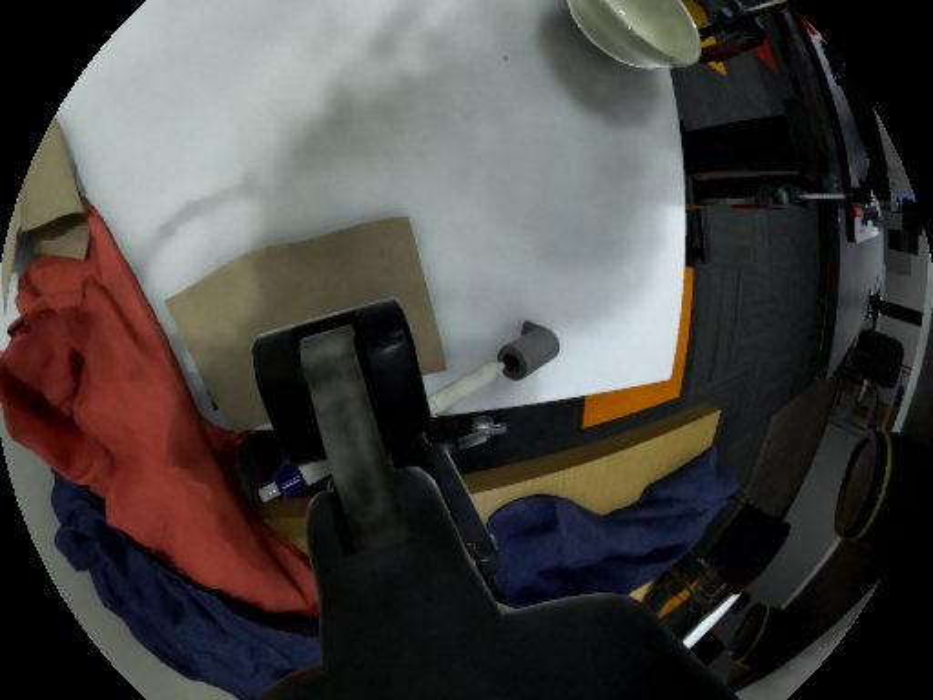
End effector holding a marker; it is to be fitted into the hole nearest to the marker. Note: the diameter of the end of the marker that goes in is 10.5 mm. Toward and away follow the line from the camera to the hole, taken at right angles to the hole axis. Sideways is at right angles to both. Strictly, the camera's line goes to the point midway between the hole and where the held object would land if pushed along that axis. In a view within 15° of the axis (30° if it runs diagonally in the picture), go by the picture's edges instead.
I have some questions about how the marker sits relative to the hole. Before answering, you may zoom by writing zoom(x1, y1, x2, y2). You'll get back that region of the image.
zoom(430, 280, 620, 470)
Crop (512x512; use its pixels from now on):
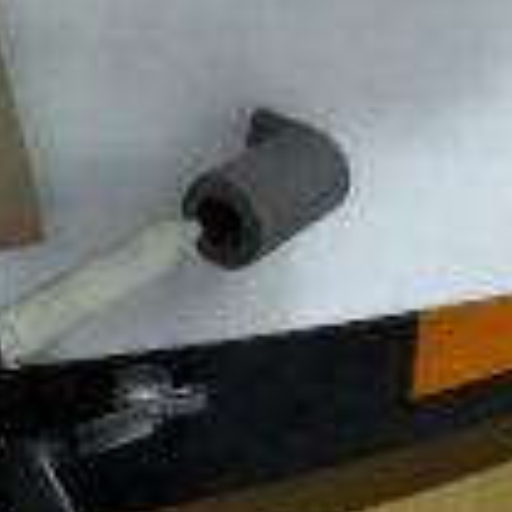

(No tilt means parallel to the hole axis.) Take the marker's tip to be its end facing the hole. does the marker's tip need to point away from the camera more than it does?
yes
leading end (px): [197, 226]
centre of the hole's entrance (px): [220, 223]
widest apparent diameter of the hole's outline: 56 px
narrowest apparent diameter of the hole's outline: 39 px
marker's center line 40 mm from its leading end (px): [53, 309]
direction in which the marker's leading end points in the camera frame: [0.74, -0.36, 0.57]
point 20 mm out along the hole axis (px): [158, 258]
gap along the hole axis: 4 mm
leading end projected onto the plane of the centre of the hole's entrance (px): [210, 219]
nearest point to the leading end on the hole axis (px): [207, 230]
